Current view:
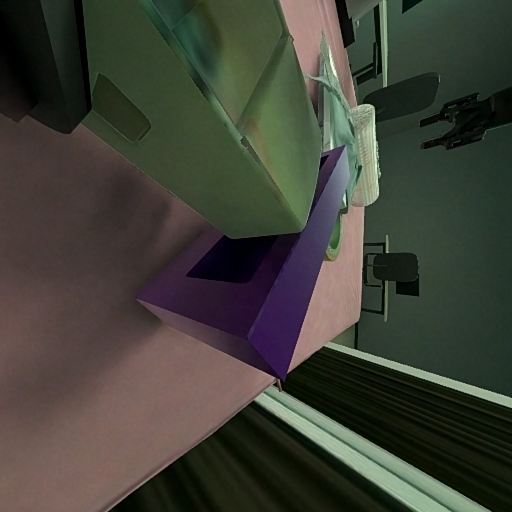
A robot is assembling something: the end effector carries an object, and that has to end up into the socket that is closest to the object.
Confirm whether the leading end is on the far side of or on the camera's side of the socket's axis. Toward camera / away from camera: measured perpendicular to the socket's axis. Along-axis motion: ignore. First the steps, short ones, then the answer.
Leading end at [279, 195], socket at [244, 238]
Gap along the axis ≈ 8.7 mm
Pushed straight in, it lands at [285, 212]
Its miss has a component of 5.5 px away from the camera
Scale that way ≈ 0.87 px/mm
Offset = 5.5 / 0.87 = 6.3 mm
Answer: Far side
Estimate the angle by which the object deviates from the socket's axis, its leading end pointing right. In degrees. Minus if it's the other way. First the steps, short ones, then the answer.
Leading end at [279, 195]
50 mm back along its center line: [185, 54]
If it were straight, that would be at [223, 38]
The difference has a component of 45.6 px left
At about 3.81 px/mm, that's 45.6 / 3.81 = 12.0 mm
Its rear end leans asin(12.0 / 50) = 14° that way, so its leading end points right
Answer: 14
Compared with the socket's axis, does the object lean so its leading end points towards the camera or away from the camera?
Away
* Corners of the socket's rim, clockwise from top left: [242, 215], [298, 204], [247, 284], [183, 276]
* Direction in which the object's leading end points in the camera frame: [0.56, 0.45, 0.70]
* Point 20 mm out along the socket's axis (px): [222, 198]
